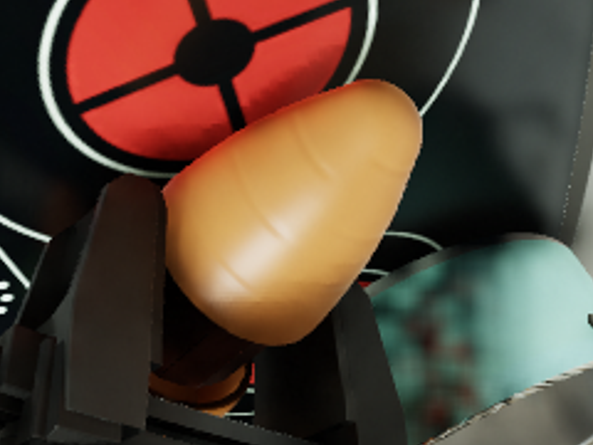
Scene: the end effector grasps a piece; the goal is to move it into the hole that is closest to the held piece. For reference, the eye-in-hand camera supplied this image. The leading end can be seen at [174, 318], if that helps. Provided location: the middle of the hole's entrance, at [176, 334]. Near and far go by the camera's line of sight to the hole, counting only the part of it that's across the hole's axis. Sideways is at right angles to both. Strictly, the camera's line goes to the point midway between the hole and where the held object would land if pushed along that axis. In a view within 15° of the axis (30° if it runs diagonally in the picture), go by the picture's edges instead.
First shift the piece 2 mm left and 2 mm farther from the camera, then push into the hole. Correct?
Not yet. That move goes the wrong way. Tilt the piece's tail end 7.9° left, pivoting on its leading end. Shift the piece 2 mm right and 2 mm farther from the camera. Then guide it straight in.
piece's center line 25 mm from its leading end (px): [249, 249]
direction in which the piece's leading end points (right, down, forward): [-0.56, 0.63, 0.53]
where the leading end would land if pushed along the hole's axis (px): [164, 332]
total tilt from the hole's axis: 7.9°
